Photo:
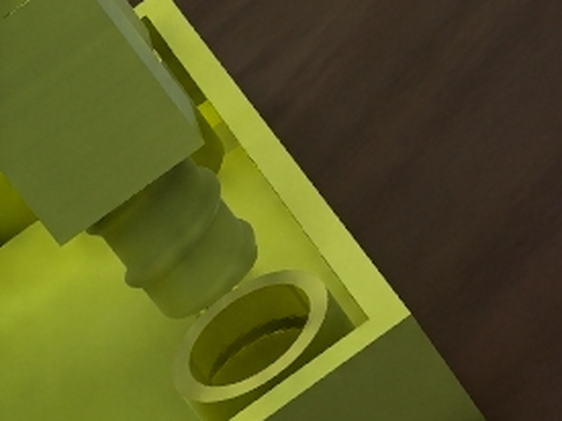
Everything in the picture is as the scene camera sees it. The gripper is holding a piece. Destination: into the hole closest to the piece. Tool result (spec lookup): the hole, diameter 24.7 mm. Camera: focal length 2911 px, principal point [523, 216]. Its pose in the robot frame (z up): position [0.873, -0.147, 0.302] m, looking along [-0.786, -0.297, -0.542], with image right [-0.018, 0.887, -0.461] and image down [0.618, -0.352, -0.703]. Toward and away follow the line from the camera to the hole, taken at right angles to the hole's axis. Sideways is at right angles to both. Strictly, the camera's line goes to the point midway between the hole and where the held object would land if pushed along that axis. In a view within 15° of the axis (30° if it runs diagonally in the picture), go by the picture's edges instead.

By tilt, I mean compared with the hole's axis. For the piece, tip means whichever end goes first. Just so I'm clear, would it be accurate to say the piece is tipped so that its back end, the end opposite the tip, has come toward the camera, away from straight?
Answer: No

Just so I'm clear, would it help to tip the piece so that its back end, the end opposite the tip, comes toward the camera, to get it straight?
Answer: Yes

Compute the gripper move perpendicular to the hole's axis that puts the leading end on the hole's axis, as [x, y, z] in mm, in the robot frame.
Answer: [0.8, 0.0, 0.0]

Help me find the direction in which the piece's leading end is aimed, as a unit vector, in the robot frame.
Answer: [0.19, 0.11, -0.98]

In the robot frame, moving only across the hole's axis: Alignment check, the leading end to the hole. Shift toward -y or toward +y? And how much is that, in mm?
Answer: 0.0 mm

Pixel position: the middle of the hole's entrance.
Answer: [249, 334]

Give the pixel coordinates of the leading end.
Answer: [213, 282]

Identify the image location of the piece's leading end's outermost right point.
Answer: [260, 246]

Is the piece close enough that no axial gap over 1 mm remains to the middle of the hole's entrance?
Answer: No

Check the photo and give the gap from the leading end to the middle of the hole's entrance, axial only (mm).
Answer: 12.5 mm

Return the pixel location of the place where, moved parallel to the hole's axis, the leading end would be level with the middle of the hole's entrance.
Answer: [249, 331]

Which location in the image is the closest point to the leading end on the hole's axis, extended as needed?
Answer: [212, 285]
